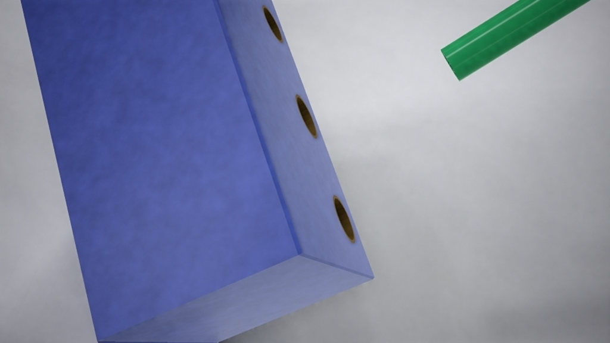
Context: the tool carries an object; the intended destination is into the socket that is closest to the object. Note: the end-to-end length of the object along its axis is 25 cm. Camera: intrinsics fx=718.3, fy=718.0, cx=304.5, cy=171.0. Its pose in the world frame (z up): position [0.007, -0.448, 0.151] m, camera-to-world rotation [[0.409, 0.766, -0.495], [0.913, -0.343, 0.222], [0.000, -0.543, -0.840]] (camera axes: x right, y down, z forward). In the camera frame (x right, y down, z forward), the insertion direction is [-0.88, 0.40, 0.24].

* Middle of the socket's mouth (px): (306, 116)
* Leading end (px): (450, 65)
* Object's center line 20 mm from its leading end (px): (528, 17)
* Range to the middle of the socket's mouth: 17.2 cm
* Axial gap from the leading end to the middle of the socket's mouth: 35.2 mm
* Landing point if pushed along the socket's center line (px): (314, 129)
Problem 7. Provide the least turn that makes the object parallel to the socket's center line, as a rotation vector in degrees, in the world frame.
[-1, 3, -6]
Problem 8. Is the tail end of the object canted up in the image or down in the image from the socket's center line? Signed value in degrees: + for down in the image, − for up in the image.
-6
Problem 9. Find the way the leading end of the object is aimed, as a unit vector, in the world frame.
[-0.06, -0.89, -0.45]
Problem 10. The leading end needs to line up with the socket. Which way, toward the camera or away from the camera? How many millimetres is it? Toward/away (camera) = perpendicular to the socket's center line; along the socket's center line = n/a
Toward, 1.3 mm
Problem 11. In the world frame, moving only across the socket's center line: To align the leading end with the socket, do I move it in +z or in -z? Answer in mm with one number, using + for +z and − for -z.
2.9
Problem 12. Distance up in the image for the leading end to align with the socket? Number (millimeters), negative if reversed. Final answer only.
3.7
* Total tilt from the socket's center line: 6°
